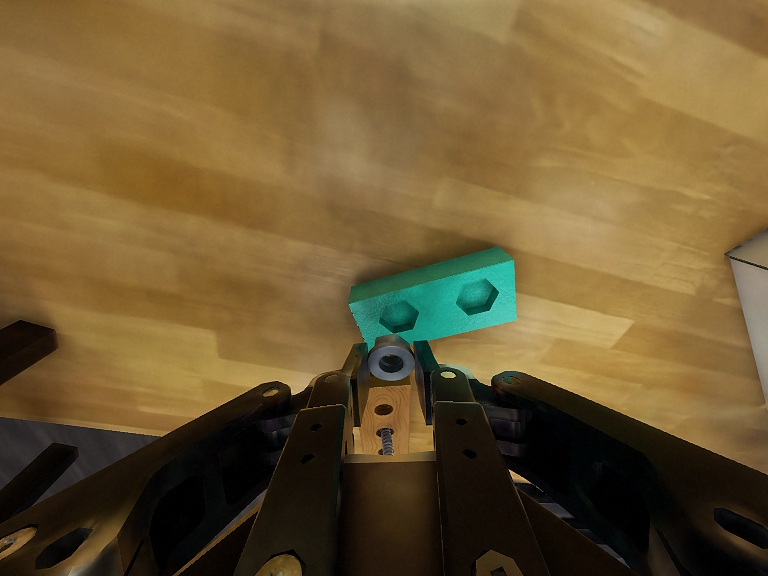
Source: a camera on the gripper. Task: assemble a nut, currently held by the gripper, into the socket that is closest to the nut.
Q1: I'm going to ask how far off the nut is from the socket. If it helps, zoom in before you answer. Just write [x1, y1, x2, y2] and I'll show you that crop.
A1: [340, 280, 440, 380]
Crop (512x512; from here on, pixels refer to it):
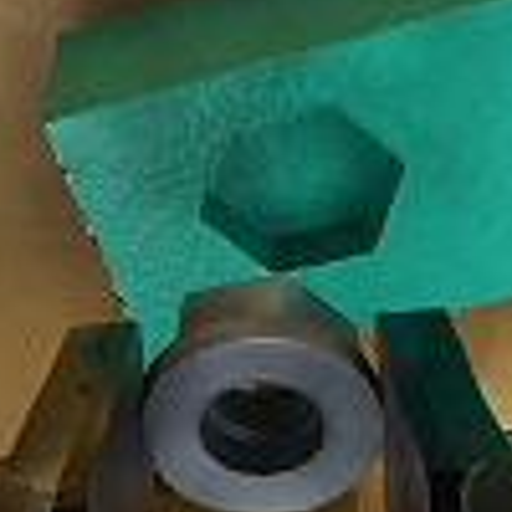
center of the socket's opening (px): (299, 191)
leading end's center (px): (259, 346)
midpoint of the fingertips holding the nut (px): (263, 408)
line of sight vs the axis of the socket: 36°
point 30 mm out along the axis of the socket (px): (321, 381)
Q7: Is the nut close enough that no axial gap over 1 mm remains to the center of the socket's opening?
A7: no
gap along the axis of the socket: 17.6 mm
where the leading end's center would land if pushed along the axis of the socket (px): (253, 241)
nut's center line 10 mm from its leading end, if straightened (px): (263, 417)
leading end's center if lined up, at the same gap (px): (311, 293)
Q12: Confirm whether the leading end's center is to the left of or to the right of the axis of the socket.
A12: left
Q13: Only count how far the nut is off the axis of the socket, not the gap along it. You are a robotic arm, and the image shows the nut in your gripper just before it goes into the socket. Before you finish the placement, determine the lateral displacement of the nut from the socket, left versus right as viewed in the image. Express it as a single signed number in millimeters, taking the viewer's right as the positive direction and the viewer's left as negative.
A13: -5.8 mm
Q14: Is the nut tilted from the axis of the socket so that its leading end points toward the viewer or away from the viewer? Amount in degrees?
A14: 1° away
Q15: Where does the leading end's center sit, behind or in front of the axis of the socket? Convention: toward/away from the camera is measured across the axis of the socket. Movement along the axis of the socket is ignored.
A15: behind
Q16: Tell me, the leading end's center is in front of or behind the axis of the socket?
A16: behind
